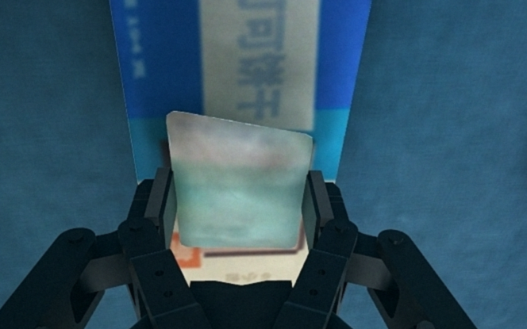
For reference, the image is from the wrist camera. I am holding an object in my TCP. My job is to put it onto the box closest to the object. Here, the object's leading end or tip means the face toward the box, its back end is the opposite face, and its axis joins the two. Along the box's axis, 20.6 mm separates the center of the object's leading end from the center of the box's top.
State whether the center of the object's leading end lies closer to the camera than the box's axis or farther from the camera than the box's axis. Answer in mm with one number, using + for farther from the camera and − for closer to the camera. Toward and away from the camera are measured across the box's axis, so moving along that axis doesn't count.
1
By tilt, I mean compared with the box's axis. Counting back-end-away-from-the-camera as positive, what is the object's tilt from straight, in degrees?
6.2 degrees
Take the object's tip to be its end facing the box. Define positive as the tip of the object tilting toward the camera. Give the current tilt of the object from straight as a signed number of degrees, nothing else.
6.2
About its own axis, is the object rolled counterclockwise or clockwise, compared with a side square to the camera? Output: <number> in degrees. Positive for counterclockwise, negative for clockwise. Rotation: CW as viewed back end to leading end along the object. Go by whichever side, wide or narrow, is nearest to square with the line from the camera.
-0.7
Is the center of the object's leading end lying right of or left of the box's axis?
Left
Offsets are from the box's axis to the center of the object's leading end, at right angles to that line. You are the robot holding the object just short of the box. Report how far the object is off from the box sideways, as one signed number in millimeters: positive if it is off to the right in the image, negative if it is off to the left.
-1 mm
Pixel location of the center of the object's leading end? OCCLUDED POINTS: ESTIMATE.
[241, 188]
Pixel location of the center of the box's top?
[240, 157]
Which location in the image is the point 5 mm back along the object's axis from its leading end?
[240, 197]
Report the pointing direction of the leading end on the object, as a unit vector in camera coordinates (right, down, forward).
[-0.06, -0.75, 0.66]
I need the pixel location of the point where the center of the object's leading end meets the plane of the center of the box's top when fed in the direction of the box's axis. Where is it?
[238, 158]
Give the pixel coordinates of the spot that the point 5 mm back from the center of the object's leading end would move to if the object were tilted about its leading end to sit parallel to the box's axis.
[241, 196]
